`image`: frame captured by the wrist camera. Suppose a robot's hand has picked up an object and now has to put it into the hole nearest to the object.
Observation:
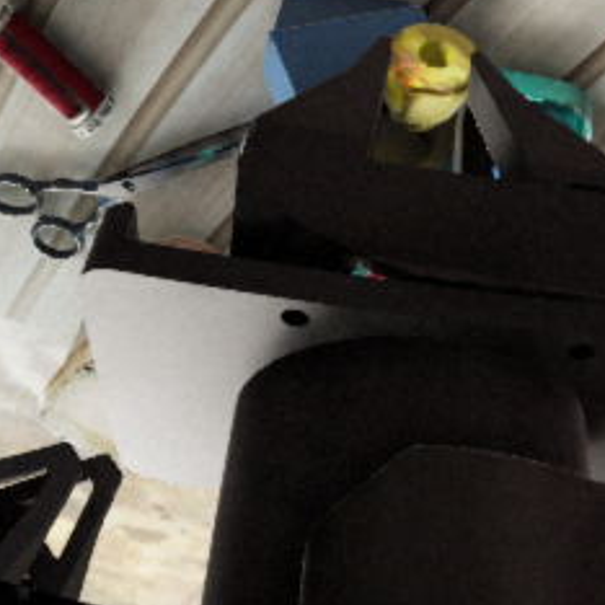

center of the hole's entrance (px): [390, 124]
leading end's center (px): [414, 111]
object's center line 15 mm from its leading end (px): [428, 75]
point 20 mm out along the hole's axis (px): [410, 77]
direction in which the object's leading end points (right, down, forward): [-0.24, 0.57, 0.79]
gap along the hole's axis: 3.9 mm
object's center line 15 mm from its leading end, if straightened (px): [429, 76]
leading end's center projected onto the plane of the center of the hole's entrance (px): [410, 120]
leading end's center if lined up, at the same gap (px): [394, 115]

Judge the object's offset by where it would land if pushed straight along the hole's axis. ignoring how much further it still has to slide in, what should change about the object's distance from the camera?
make it closer
